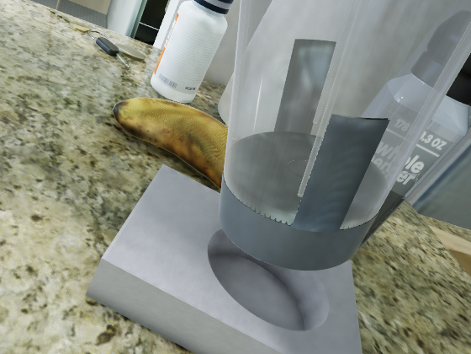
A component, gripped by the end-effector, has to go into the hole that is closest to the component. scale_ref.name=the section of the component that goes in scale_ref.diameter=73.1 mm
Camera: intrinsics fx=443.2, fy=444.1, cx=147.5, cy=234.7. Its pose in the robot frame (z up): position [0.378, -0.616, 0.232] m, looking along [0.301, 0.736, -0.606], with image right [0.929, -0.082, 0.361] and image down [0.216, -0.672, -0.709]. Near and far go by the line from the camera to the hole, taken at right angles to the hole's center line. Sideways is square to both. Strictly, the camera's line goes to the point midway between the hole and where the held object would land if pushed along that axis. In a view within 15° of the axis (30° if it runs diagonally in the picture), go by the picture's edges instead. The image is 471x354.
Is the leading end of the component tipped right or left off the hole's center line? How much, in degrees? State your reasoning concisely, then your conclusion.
Leading end at (287, 222)
50 mm back along its center line: (314, 134)
If it were straight, that would be at (349, 141)
The difference has a component of 30.3 px left
At about 2.32 px/mm, that's 30.3 / 2.32 = 13.1 mm
Its tail end leans asin(13.1 / 50) = 15° that way, so its leading end points right
Final answer: 15 degrees right

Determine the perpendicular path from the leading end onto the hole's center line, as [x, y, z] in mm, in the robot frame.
[10.1, -1.5, 0.0]

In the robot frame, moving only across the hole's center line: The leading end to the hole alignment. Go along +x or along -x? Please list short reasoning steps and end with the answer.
Move right ≈ 8.7 mm, along [0.77, -0.64, 0.00]
Move farther from the camera ≈ 5.3 mm, along [0.64, 0.77, 0.00]
x: 8.7 × 0.77 + 5.3 × 0.64 = 10.1 mm
Final answer: +x

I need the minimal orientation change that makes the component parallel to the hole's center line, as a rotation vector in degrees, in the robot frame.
[1, 19, 0]

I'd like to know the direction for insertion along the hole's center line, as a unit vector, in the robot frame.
[0.00, 0.00, -1.00]

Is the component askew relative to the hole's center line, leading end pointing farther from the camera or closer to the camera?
Farther

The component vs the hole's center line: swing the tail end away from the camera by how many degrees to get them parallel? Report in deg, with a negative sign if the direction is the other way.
+11
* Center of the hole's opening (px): (268, 273)
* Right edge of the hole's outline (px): (327, 317)
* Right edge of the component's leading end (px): (356, 252)
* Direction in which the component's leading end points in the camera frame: [-0.04, 0.75, 0.66]
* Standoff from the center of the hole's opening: 35.0 mm
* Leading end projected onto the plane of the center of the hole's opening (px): (252, 268)
